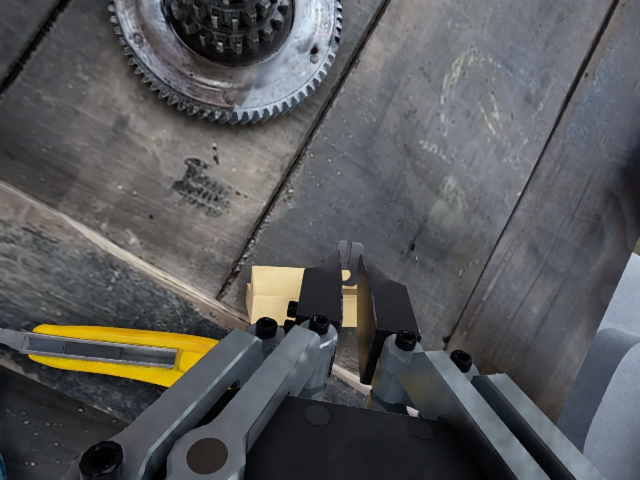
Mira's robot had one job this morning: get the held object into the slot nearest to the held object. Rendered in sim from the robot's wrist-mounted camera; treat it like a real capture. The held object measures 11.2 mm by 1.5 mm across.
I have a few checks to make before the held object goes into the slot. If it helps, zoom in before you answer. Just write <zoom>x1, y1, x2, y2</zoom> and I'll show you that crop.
<zoom>300, 210, 400, 310</zoom>
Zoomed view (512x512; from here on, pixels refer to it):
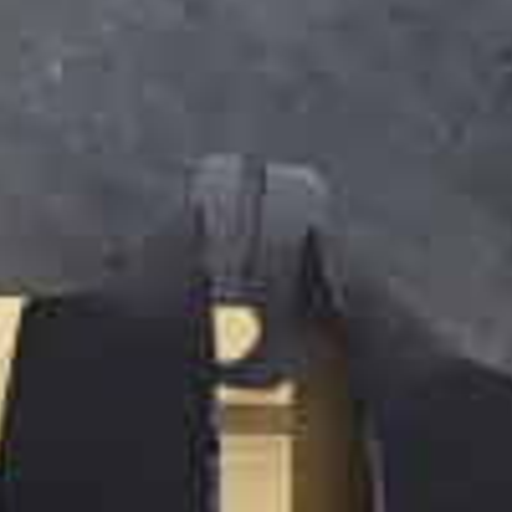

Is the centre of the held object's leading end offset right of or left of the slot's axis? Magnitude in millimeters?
1.0 mm left

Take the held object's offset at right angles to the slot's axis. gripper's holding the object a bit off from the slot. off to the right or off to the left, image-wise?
to the left

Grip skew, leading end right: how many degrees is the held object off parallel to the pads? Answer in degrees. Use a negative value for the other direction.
0

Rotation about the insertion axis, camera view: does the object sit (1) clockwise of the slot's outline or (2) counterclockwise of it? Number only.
1

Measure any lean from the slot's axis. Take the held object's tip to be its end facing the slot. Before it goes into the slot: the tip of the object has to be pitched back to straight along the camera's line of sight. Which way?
Away from the lens

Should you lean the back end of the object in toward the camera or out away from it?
toward
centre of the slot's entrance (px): [226, 417]
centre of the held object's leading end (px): [220, 383]
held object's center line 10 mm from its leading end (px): [242, 269]
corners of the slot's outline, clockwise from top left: [132, 397], [305, 404], [322, 436], [144, 430]
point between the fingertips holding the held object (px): [245, 236]
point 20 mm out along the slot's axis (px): [267, 195]
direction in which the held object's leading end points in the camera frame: [-0.16, 0.95, 0.26]
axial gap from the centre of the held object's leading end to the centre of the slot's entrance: 3.0 mm
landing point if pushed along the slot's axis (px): [214, 416]
